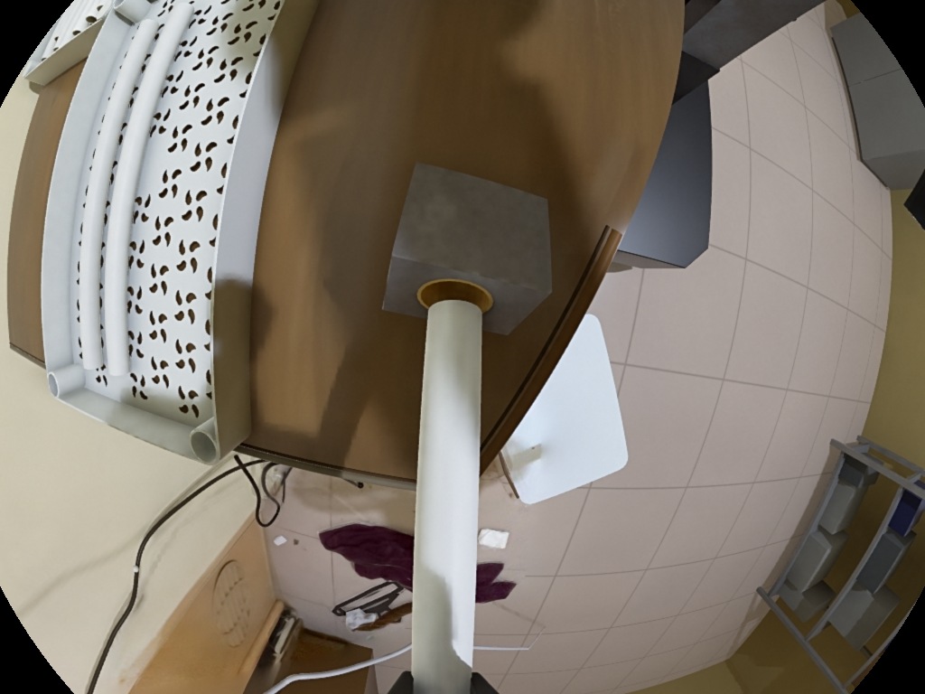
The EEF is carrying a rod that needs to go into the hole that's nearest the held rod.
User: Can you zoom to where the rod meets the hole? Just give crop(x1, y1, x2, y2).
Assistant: crop(340, 260, 600, 520)
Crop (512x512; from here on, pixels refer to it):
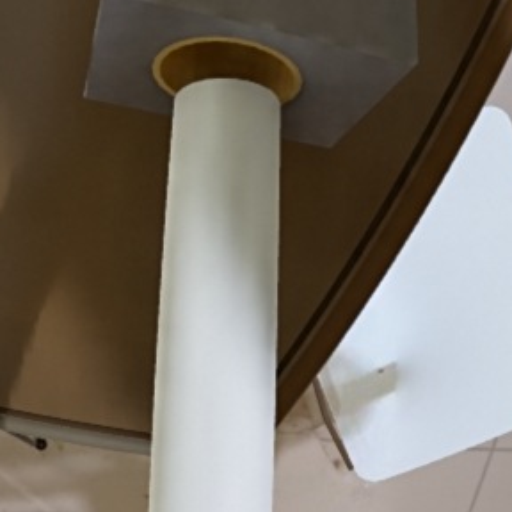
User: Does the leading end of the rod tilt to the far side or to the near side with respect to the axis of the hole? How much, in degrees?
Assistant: far side, 1°
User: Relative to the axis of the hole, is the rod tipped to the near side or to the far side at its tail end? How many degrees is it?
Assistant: near side, 1°
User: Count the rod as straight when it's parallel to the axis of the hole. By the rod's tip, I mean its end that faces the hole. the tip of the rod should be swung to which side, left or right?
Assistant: right
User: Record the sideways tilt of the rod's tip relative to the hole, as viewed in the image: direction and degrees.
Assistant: Left, 3°
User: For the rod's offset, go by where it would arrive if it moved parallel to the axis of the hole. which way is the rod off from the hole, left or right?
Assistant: right
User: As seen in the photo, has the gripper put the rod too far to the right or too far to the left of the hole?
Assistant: It has put it too far to the right.
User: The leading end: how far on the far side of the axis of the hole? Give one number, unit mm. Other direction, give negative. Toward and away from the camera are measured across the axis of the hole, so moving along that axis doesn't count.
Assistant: +4.0
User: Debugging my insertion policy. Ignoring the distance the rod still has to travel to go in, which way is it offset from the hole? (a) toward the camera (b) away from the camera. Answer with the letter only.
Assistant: b
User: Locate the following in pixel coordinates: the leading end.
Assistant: (227,104)
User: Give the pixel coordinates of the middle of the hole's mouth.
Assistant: (226,77)
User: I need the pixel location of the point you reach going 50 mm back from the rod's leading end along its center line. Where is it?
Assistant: (213,422)
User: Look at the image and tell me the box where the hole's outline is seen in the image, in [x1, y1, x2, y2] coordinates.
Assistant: [159, 40, 294, 109]
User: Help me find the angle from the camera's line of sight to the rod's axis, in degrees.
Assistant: 62°
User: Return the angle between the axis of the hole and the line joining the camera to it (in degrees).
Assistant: 61°
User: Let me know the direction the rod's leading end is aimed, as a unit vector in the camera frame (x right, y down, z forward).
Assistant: [0.03, -0.93, 0.38]
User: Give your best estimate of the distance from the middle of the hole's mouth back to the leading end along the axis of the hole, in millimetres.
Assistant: 2.7 mm
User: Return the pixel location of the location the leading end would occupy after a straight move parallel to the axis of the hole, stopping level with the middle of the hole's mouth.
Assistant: (228,90)
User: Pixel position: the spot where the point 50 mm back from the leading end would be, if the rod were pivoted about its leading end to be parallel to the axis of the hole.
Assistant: (192,420)
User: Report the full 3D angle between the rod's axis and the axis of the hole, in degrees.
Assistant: 4°
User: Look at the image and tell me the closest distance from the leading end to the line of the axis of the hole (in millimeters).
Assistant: 4.1 mm
